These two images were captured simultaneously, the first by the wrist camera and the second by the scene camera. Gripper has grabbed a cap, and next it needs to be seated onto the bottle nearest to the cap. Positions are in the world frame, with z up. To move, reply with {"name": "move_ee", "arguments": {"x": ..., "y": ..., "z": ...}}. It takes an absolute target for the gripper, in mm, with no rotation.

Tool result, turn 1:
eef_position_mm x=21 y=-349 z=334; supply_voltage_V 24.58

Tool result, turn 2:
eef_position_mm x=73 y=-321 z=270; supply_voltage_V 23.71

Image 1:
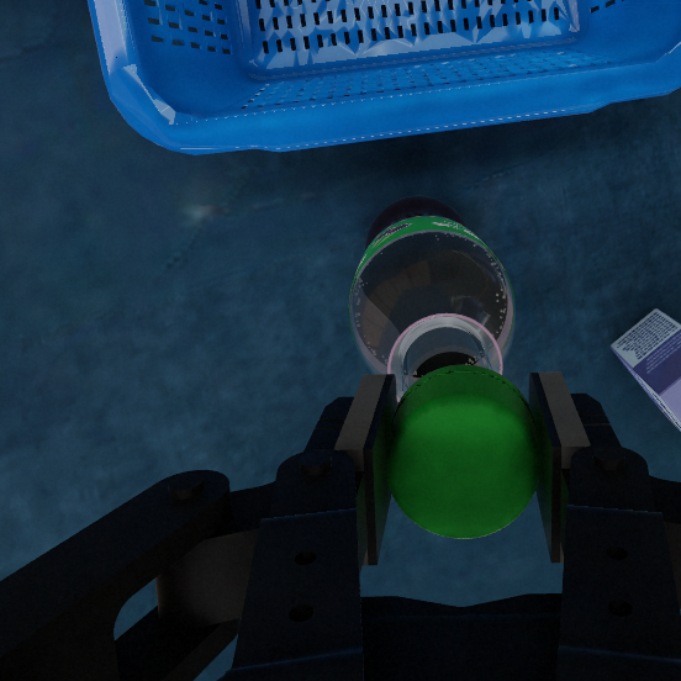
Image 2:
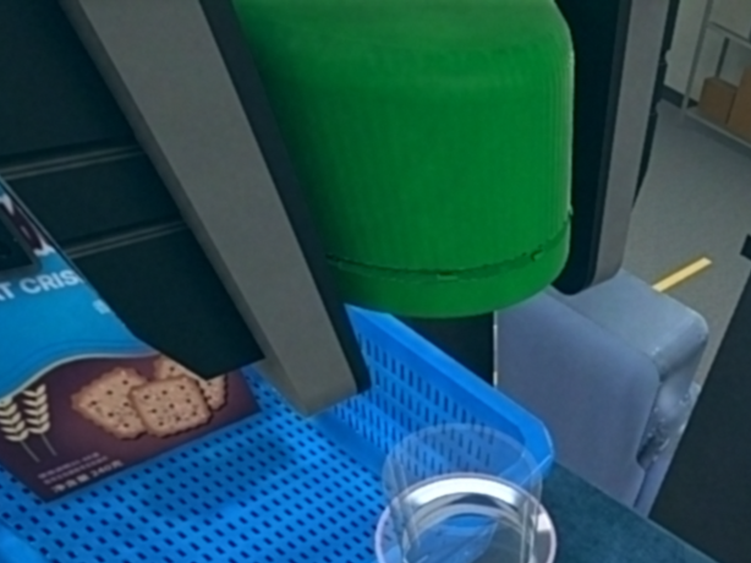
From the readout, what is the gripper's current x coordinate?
73
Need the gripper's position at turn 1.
x=21 y=-349 z=334
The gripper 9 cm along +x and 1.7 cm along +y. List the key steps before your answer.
Now at x=73 y=-321 z=270
Move by x=90 y=17 z=0
x: 73 + 90 = 163
y: -321 + 17 = -304
z: 270 + 0 = 270
So: {"name": "move_ee", "arguments": {"x": 163, "y": -304, "z": 270}}
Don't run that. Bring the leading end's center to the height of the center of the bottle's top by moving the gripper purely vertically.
{"name": "move_ee", "arguments": {"x": 73, "y": -321, "z": 236}}
